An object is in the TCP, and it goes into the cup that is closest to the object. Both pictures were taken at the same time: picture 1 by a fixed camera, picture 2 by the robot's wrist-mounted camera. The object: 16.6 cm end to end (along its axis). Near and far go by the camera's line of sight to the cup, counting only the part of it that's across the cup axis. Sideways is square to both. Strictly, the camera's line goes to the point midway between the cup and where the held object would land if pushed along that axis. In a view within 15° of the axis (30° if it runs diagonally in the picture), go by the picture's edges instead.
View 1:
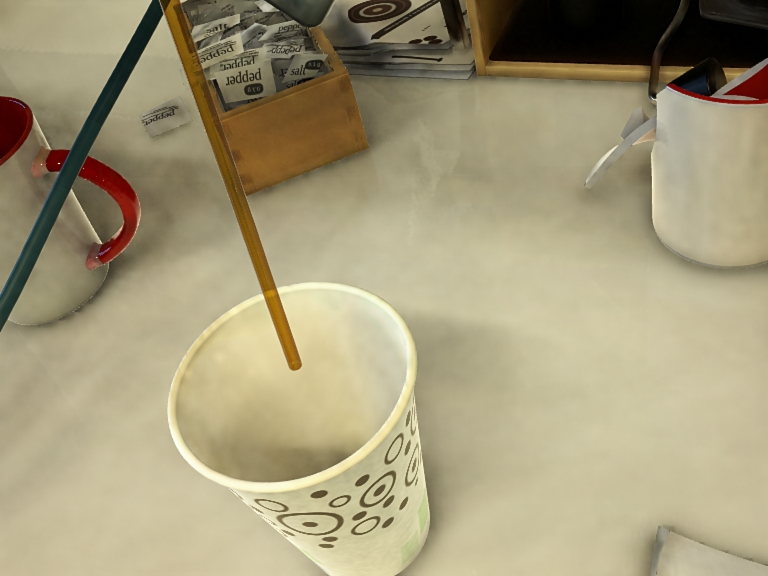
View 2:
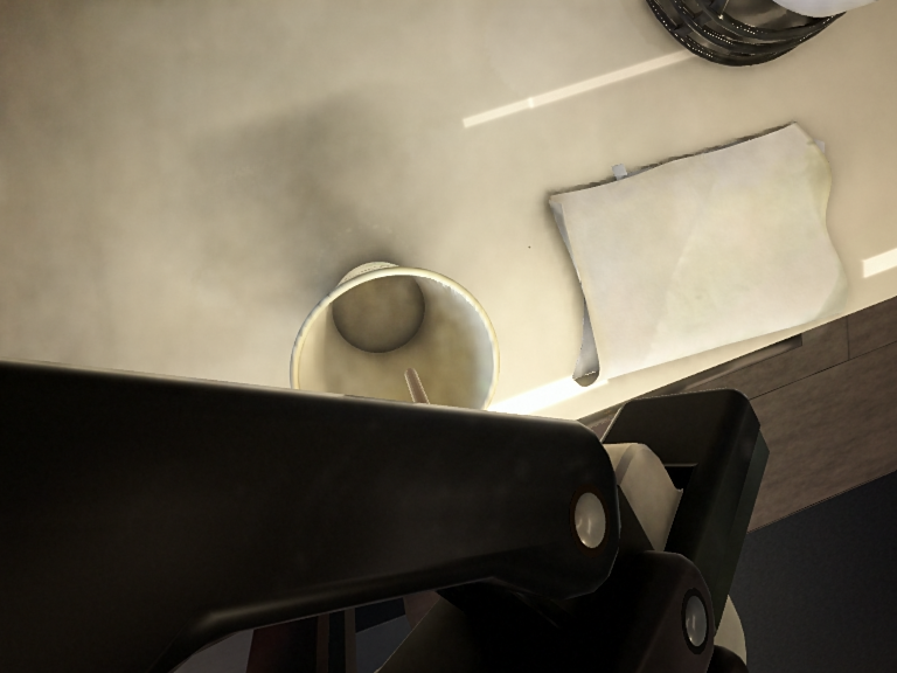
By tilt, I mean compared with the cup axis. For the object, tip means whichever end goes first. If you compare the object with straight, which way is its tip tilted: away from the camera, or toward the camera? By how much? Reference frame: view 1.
Toward the camera, 5.1 degrees
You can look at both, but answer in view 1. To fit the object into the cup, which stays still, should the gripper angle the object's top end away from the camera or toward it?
Angle the top end 5.1 degrees toward the camera.
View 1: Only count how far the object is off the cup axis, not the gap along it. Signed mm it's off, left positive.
-3.0 mm
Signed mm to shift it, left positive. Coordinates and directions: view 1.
3.0 mm
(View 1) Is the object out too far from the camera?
No
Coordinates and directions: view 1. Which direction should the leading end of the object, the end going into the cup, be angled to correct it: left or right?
right
